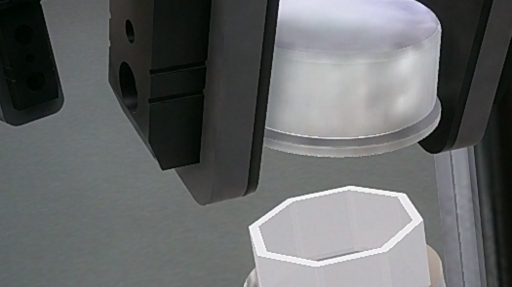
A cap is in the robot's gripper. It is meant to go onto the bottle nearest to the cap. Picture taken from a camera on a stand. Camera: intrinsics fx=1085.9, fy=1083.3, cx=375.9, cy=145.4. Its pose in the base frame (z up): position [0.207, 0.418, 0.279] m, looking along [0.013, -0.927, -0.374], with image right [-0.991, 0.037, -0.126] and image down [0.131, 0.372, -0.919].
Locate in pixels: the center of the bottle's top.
(334, 222)
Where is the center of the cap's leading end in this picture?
(328, 107)
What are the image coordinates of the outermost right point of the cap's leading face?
(439, 109)
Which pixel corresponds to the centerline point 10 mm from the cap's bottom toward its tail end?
(331, 40)
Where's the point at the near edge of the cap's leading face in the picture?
(334, 157)
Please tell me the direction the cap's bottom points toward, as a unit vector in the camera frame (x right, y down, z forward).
[-0.06, 0.90, 0.43]
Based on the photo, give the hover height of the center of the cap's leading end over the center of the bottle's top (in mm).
17 mm
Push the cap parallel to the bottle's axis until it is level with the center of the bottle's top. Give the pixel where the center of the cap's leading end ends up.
(345, 218)
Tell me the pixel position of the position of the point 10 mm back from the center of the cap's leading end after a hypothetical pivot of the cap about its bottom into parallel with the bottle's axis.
(317, 39)
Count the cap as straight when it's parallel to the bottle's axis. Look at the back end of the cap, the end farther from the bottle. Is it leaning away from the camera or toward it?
Toward it
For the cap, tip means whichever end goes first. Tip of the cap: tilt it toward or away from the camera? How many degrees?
Toward, 5°
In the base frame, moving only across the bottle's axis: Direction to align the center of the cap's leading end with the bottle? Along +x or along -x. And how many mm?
+x, 2 mm
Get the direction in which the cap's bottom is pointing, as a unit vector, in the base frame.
[0.18, -0.07, -0.98]
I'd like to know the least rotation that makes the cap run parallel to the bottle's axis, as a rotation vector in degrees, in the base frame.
[4, 11, 0]
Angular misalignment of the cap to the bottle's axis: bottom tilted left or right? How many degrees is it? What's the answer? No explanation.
left, 10 deg
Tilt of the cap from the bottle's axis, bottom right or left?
left
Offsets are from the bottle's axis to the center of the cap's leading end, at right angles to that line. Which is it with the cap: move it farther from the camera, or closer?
Move it closer to the camera, 1 mm.
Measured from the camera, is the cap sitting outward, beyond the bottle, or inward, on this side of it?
Outward
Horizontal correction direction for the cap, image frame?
left
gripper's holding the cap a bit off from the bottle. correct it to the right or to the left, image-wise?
to the left
